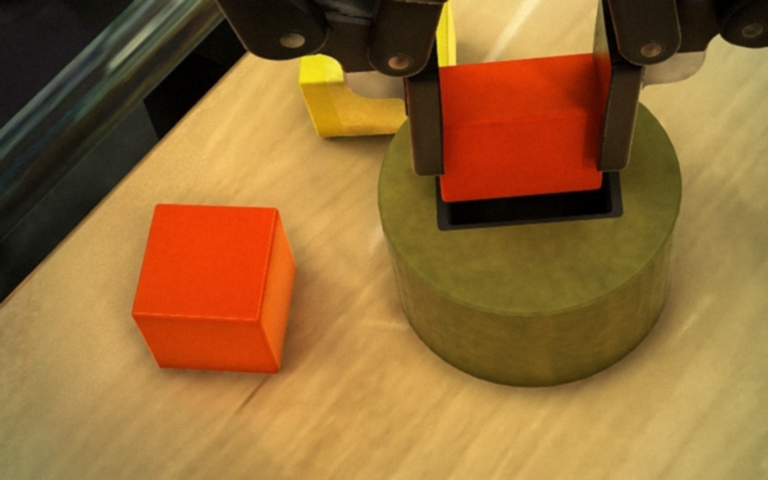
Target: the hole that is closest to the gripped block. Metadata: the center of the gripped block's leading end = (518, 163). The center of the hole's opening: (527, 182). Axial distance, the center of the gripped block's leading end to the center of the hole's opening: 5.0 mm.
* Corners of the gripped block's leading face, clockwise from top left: (437, 138), (593, 124), (603, 190), (442, 204)
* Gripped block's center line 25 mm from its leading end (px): (518, 100)
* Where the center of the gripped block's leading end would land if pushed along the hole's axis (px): (519, 175)
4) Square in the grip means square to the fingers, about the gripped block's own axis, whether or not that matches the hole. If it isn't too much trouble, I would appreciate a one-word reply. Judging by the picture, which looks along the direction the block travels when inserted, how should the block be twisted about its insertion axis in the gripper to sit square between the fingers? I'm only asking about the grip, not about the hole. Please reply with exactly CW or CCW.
CW
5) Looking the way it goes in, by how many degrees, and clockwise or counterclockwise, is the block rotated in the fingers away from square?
It's rotated 2° counterclockwise away from square.
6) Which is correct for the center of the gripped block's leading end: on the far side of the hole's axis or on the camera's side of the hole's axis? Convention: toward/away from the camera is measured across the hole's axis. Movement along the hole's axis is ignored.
Far side
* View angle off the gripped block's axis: 34°
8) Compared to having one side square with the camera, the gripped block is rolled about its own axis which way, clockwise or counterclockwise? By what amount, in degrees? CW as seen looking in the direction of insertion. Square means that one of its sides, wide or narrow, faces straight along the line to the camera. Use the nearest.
Counterclockwise, 5°
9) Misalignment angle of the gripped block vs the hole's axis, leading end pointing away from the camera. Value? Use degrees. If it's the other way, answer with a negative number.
+1
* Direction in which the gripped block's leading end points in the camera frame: [0.09, 0.51, 0.85]
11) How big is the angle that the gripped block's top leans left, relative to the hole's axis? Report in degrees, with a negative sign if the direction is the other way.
-1
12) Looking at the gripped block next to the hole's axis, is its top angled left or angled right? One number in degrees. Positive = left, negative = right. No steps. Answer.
-1
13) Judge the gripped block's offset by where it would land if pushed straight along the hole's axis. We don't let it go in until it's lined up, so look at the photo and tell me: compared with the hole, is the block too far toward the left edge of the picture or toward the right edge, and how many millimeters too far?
Toward the left edge, 1.8 mm
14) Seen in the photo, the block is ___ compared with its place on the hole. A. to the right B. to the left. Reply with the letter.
B
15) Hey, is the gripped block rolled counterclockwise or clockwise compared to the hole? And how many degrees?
Counterclockwise, 1°
